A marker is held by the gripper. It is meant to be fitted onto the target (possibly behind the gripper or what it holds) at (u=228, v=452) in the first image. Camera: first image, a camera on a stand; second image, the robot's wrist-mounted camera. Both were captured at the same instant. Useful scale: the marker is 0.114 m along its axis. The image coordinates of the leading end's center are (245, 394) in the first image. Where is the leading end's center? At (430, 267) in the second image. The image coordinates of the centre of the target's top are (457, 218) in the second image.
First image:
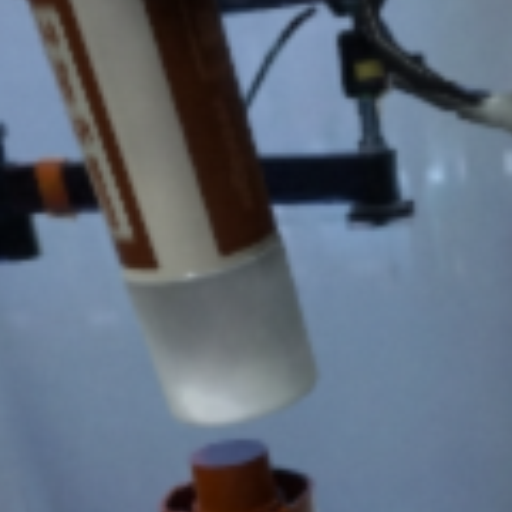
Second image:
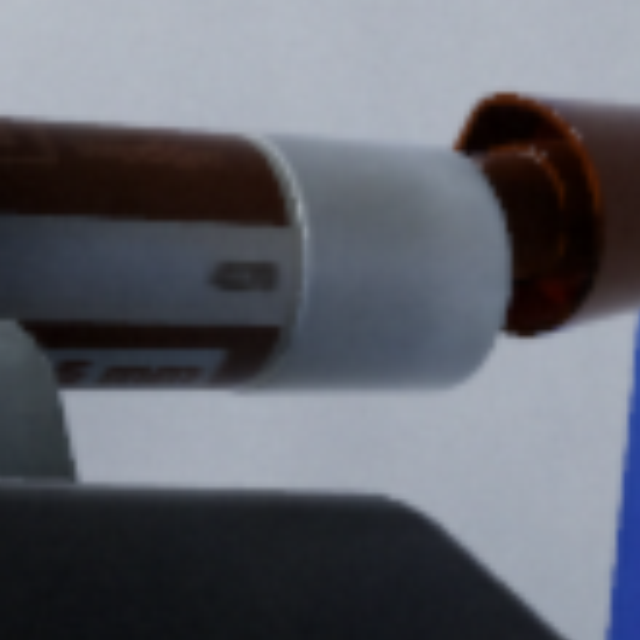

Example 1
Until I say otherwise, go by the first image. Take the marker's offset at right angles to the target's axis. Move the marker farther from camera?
No
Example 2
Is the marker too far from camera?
Yes
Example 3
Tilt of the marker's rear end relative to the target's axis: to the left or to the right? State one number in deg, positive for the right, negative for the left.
-6
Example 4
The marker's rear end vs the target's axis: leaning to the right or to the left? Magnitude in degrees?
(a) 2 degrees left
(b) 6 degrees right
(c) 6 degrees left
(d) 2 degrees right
c
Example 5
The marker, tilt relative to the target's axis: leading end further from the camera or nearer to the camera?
Further
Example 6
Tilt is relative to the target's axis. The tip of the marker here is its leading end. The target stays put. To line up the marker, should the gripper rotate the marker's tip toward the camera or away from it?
Rotate the tip 4° toward the camera.
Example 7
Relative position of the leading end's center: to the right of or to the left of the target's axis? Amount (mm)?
3.3 mm right
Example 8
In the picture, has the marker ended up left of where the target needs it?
No
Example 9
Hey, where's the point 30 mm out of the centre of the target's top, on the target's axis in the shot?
(169, 175)
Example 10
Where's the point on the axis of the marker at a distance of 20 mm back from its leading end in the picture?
(190, 217)
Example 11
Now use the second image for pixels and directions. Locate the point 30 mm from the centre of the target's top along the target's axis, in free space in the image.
(119, 245)
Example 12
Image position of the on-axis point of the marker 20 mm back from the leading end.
(187, 258)
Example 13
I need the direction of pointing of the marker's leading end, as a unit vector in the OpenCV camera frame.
[0.92, 0.08, 0.39]
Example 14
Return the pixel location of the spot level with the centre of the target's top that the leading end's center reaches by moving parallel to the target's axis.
(489, 261)
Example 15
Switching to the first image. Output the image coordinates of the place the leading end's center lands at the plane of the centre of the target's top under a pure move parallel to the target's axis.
(254, 440)
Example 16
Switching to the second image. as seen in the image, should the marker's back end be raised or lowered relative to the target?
it should be lowered.
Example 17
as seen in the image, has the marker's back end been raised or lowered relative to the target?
it's been raised.
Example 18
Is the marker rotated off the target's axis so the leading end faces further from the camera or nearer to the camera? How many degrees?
4 degrees nearer
